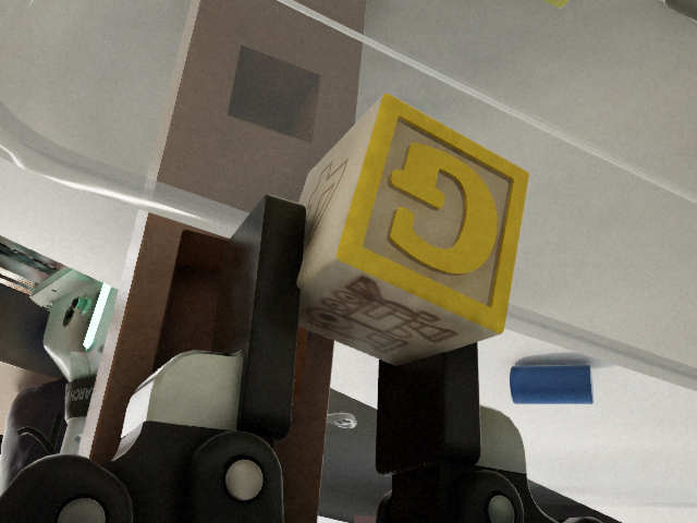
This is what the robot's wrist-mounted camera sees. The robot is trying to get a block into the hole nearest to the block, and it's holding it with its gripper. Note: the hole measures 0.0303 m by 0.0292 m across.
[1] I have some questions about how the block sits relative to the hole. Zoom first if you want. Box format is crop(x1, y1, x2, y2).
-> crop(90, 40, 500, 450)
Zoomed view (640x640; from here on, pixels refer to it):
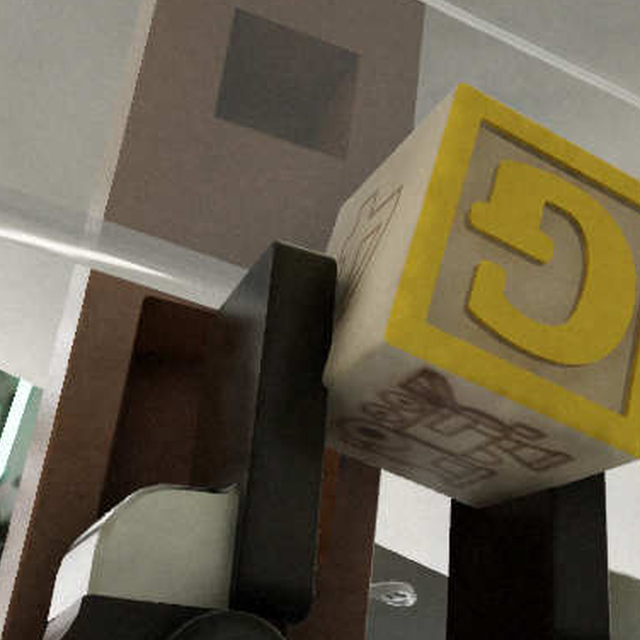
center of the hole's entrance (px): (234, 427)
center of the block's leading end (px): (410, 357)
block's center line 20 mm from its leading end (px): (497, 302)
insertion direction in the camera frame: [-0.42, 0.36, 0.83]
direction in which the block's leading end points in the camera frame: [-0.44, 0.29, 0.85]
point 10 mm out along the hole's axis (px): (258, 403)
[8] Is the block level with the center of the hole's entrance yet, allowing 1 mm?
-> no
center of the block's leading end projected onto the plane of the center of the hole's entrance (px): (347, 409)
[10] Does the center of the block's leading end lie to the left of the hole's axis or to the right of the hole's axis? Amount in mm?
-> 15.4 mm right
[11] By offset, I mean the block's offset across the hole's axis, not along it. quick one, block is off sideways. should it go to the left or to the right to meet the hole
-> to the left
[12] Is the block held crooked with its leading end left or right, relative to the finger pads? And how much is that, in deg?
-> 2 degrees right
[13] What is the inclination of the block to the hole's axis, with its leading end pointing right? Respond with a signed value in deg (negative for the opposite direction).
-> -1
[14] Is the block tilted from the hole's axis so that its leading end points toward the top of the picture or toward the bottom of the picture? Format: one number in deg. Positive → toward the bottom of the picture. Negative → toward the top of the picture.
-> -4
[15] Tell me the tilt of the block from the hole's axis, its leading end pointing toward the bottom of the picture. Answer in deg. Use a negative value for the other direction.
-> -4
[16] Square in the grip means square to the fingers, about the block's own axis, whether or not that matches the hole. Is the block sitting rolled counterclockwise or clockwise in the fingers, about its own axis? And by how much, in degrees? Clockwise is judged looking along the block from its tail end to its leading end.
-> 11 degrees clockwise
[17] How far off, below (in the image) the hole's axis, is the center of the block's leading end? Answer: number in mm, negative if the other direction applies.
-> -4.9
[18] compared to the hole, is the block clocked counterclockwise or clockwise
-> clockwise
